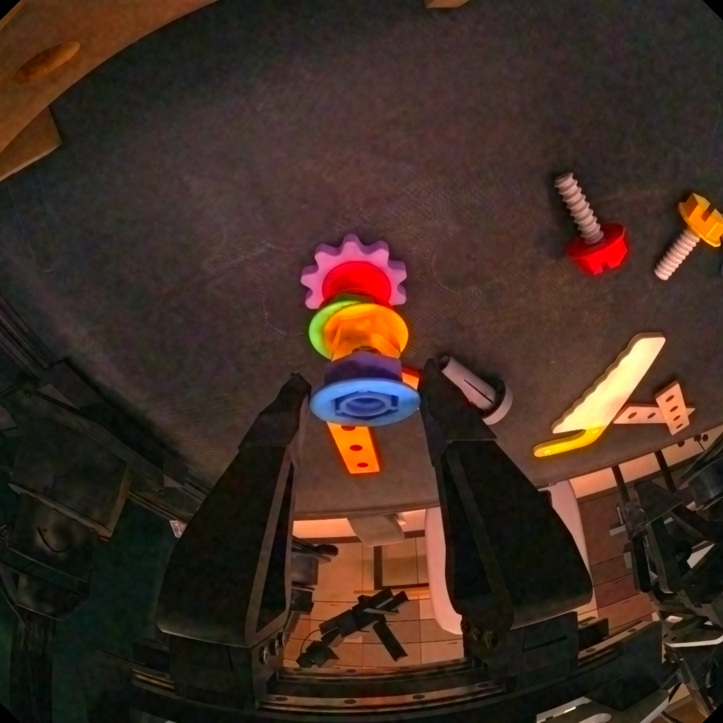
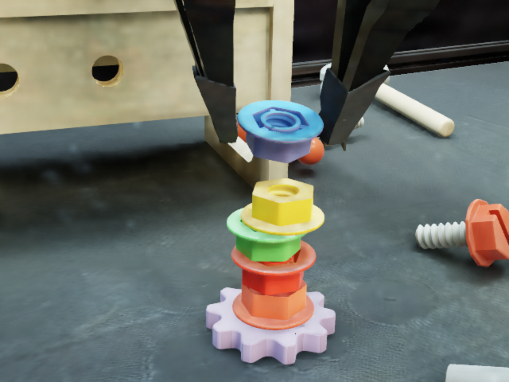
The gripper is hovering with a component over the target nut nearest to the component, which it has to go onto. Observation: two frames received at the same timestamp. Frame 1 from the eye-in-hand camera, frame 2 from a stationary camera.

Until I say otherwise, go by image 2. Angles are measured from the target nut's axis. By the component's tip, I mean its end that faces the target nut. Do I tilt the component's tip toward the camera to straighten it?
Yes.
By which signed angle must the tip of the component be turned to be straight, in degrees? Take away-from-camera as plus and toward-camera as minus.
-10.5°
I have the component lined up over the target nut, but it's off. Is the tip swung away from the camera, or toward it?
Away from the camera.
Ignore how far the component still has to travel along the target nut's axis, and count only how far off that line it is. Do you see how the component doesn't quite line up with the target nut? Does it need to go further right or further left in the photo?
It needs to go further right.
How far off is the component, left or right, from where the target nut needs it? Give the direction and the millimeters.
3 mm left
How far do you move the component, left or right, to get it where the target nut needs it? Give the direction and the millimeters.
3 mm right
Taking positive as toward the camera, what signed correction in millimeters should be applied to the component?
+9 mm
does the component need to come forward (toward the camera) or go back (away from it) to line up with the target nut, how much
forward, 9 mm
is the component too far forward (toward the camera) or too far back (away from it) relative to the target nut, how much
too far back, 9 mm
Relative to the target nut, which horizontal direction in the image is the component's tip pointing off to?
Left
